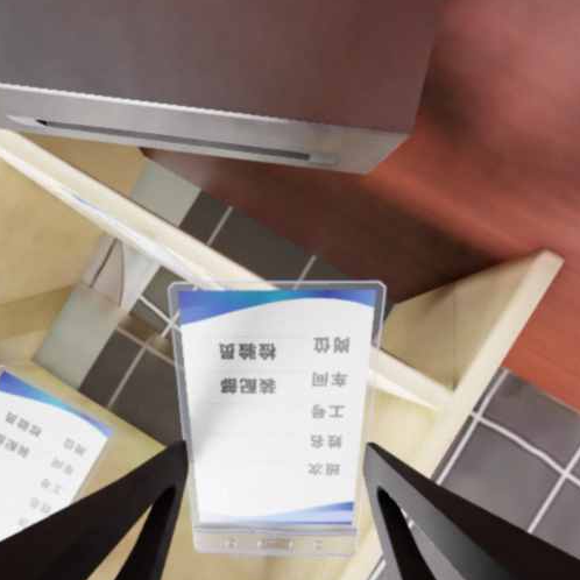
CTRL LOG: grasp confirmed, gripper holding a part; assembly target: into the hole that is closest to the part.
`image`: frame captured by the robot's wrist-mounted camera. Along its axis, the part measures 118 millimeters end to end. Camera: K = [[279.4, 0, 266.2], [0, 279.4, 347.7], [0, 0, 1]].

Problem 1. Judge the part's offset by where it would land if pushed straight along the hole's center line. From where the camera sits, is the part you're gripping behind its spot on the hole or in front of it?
In front
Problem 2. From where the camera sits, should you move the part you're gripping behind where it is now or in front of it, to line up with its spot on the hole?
Behind
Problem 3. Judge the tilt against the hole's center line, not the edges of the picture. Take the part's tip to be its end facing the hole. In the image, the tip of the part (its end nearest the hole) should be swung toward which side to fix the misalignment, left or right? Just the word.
right
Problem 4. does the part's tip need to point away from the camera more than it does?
no
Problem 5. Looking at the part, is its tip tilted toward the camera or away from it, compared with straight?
away
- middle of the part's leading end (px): (275, 280)
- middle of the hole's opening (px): (175, 139)
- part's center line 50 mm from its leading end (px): (275, 419)
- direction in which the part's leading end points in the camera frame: [-0.01, -0.96, -0.29]
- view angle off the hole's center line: 74 degrees
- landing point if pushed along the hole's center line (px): (291, 154)
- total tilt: 7 degrees
